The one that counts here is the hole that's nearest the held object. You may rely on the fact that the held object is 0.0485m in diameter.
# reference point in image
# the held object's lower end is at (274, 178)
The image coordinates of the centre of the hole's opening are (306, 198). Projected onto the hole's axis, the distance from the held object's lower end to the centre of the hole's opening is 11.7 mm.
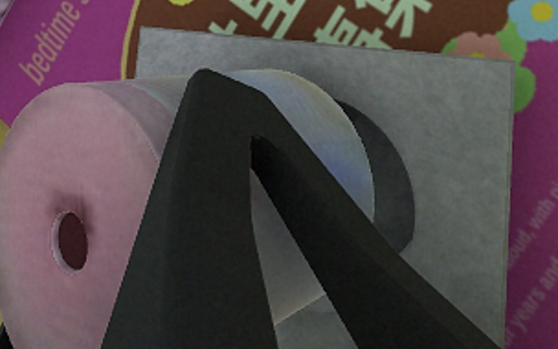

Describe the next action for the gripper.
Tilt the held object's rear end 16° right, pivoting on its leading end. Move the held object 4 mm right and 6 mm down in the image. Then push it straight in.
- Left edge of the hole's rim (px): (211, 190)
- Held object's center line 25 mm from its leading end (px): (201, 201)
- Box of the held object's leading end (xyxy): [194, 69, 376, 296]
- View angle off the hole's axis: 19°
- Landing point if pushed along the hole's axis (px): (289, 170)
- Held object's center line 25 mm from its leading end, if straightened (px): (232, 200)
